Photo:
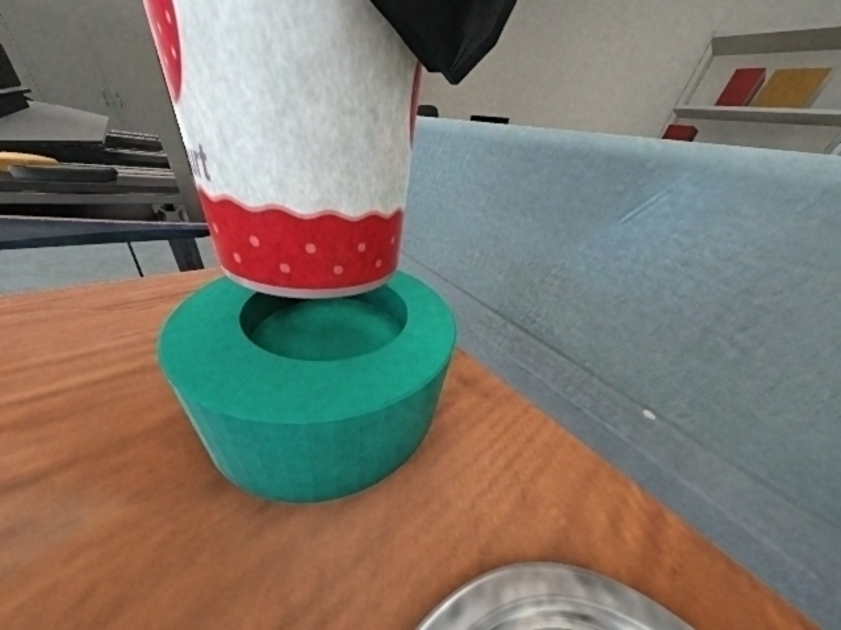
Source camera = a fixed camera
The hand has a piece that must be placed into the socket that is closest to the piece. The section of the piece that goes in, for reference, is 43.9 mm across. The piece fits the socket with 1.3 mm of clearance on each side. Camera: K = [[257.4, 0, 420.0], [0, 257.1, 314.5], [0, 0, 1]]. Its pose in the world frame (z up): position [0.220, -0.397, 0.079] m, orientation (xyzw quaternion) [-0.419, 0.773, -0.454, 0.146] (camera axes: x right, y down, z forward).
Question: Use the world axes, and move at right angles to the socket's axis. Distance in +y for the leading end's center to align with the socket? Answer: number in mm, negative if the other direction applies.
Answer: -2.0

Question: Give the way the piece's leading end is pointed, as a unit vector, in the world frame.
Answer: [-0.01, 0.01, -1.00]

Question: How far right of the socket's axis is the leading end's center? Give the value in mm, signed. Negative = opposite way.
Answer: -2.9

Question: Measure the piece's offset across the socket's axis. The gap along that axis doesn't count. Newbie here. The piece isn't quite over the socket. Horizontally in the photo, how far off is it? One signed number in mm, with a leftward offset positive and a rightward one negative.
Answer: +2.9 mm

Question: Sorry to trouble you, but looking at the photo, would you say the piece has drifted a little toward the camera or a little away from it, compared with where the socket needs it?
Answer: away

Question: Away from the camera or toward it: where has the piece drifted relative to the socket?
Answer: Away from it

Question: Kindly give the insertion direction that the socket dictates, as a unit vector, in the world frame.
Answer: [0.00, 0.00, -1.00]

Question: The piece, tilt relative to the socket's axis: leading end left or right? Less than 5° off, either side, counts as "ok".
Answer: ok
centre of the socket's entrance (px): [331, 306]
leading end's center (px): [318, 260]
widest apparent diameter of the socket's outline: 168 px
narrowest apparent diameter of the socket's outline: 88 px
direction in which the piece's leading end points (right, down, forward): [-0.15, 0.83, 0.53]
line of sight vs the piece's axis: 68°

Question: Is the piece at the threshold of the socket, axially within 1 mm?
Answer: no
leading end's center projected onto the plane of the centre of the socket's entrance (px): [321, 303]
